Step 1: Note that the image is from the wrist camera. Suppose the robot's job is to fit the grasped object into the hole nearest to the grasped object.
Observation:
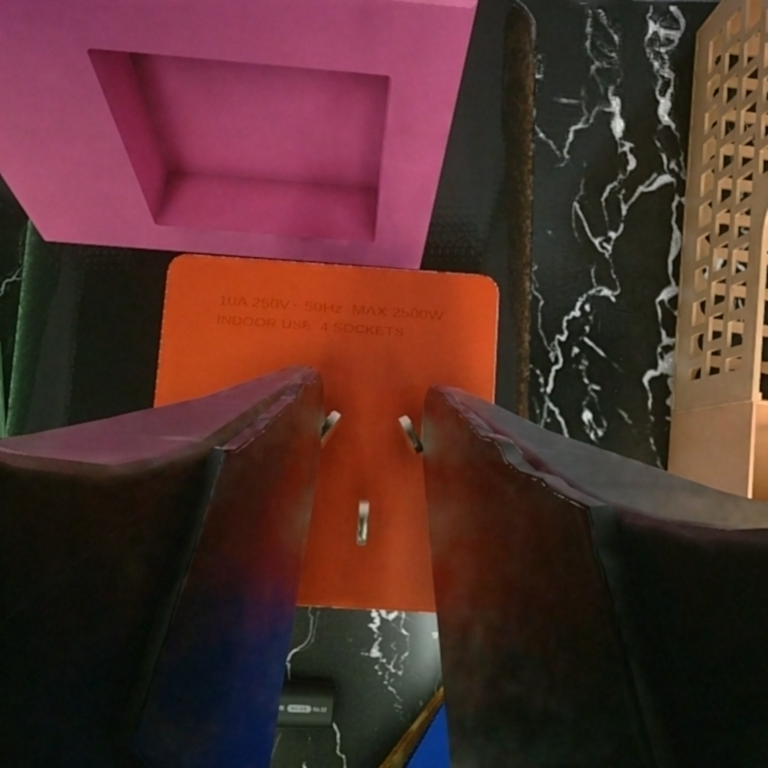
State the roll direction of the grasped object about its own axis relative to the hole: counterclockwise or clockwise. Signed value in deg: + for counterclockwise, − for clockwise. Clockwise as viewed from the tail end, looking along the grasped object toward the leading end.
1

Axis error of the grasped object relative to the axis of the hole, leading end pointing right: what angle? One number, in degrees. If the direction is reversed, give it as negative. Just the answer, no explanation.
-2

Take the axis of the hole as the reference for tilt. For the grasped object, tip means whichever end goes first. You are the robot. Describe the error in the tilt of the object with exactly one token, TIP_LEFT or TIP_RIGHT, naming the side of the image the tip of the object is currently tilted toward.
TIP_LEFT

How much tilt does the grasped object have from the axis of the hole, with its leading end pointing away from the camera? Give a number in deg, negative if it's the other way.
-17

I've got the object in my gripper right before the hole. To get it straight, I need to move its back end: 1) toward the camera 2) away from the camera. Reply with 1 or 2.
1

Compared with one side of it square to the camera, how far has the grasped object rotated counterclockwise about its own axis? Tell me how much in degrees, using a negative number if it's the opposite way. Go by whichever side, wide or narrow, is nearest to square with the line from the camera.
3

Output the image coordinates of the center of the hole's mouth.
(255, 162)

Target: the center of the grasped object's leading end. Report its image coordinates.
(340, 299)

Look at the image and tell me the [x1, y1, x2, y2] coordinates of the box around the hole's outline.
[85, 47, 392, 242]

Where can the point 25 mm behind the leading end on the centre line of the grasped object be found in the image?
(332, 411)

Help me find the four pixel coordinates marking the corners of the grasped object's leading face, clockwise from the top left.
(171, 251), (496, 274), (454, 332), (231, 317)

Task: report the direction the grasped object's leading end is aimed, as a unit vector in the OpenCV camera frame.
[0.06, -0.99, 0.11]

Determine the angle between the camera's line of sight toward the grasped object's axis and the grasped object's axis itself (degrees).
77

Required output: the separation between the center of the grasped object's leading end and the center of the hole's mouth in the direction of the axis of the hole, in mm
36

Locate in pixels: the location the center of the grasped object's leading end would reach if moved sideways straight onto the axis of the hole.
(236, 290)

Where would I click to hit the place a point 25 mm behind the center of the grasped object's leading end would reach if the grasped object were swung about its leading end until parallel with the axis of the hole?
(331, 404)

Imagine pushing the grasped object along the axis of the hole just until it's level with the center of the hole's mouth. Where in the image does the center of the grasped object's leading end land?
(350, 171)
